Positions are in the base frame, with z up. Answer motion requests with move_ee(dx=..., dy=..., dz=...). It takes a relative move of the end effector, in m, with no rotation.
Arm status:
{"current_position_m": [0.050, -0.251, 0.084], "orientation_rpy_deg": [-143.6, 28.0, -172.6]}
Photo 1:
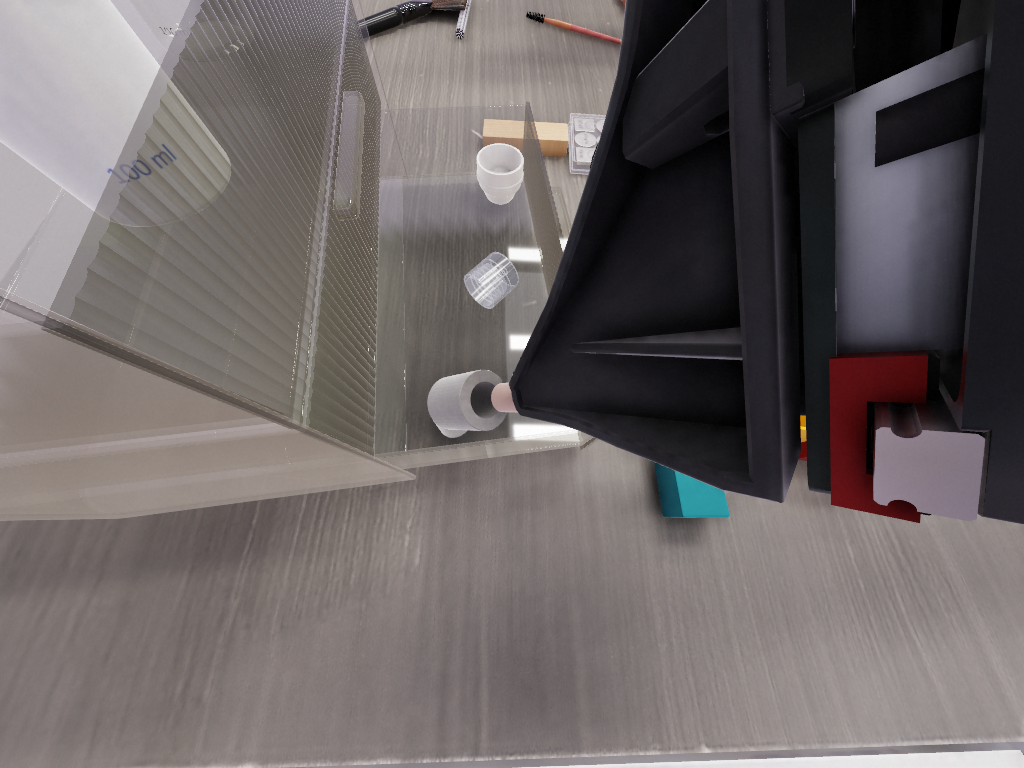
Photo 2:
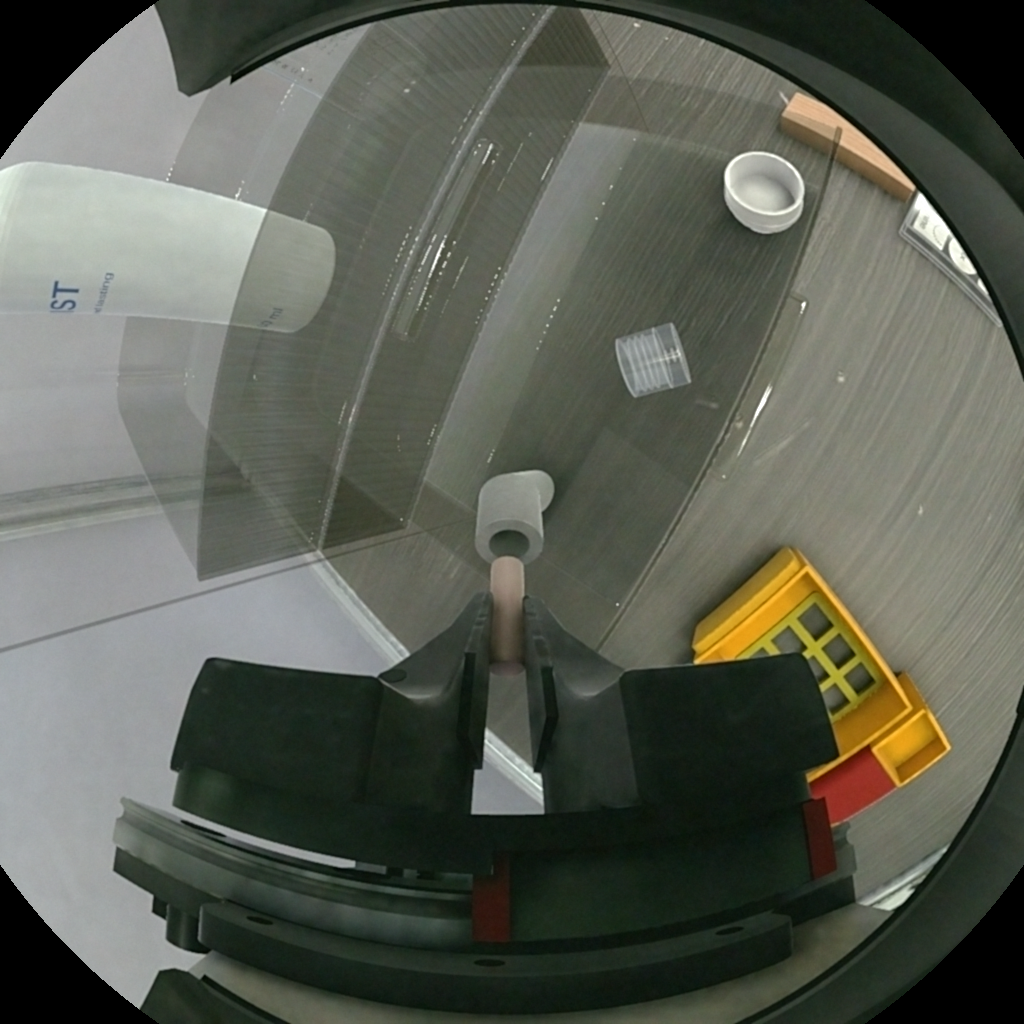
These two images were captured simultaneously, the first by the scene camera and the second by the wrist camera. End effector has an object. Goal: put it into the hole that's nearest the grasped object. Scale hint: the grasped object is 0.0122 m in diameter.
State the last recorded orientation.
[-143.6, 28.0, -172.6]
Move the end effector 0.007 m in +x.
move_ee(dx=0.007, dy=0.000, dz=0.000)
